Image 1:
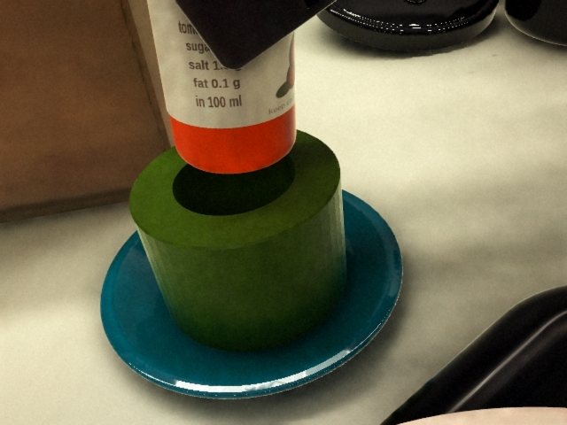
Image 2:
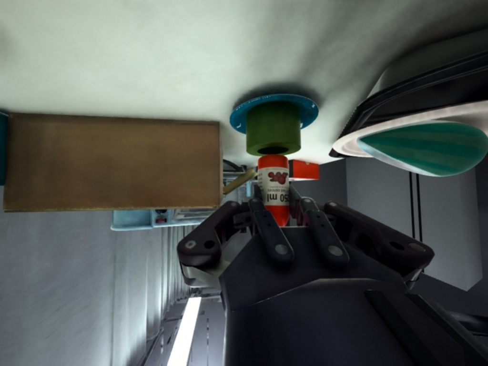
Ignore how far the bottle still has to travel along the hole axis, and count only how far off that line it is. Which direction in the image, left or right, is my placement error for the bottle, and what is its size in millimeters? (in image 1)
Right, 2.4 mm
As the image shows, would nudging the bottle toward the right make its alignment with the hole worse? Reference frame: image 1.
Yes
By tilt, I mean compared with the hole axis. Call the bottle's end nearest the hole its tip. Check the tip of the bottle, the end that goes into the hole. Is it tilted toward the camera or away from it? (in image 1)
Toward the camera
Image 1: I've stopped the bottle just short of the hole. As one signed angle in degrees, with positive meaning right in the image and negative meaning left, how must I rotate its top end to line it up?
-5°
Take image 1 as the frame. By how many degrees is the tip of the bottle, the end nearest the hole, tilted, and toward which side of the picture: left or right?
5° to the left
